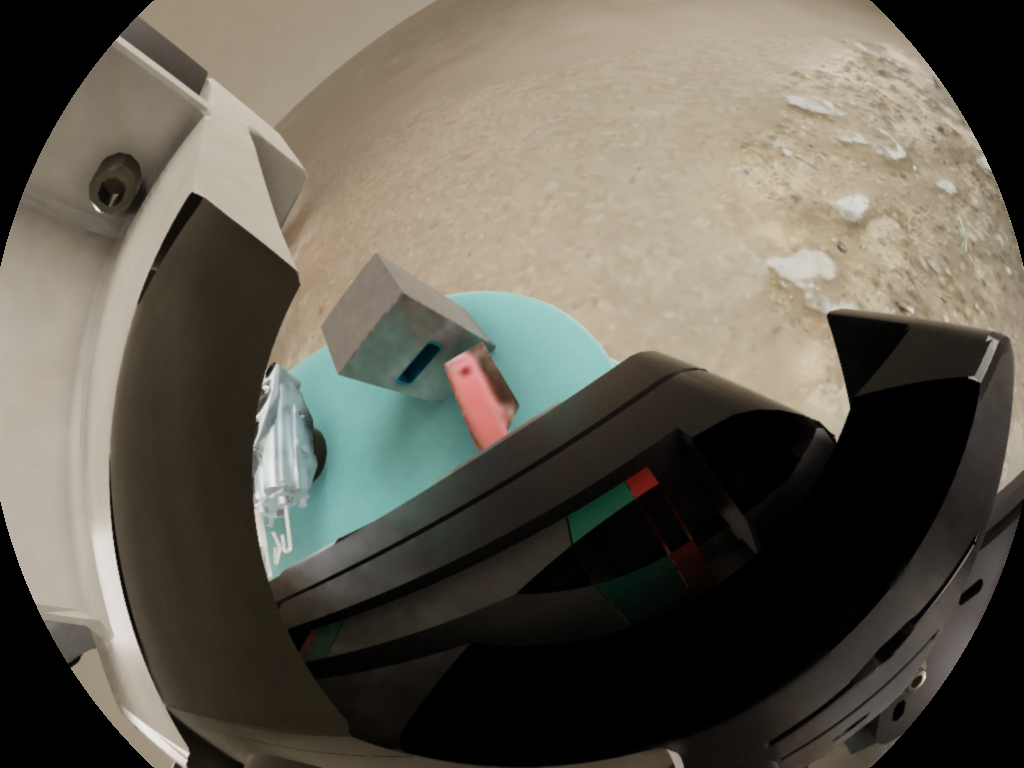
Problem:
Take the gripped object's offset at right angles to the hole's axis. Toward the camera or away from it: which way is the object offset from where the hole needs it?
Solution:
Away
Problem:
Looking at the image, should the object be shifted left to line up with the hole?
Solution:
Yes
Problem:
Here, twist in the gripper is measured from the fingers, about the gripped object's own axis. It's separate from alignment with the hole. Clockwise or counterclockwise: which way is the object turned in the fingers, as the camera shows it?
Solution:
clockwise
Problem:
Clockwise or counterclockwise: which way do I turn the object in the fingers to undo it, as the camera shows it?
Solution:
counterclockwise
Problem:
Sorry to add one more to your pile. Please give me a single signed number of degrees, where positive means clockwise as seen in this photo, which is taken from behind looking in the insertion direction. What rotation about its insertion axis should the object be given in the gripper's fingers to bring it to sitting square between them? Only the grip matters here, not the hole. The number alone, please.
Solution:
-15
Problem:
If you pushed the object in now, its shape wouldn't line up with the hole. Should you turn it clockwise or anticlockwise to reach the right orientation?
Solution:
Turn it anticlockwise.
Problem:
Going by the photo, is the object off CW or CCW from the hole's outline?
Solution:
It's off 23° CW.
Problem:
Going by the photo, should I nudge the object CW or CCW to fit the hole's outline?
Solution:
Nudge it 23° CCW.
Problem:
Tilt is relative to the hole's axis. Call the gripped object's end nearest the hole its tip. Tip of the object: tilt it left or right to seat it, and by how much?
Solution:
Left by 8°
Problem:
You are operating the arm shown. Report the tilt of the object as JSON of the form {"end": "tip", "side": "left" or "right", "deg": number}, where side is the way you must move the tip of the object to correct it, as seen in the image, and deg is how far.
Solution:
{"end": "tip", "side": "left", "deg": 8}
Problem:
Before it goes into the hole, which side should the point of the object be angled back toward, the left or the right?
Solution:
It should be angled back toward the left.
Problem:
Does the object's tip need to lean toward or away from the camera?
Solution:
It needs to lean toward the camera.
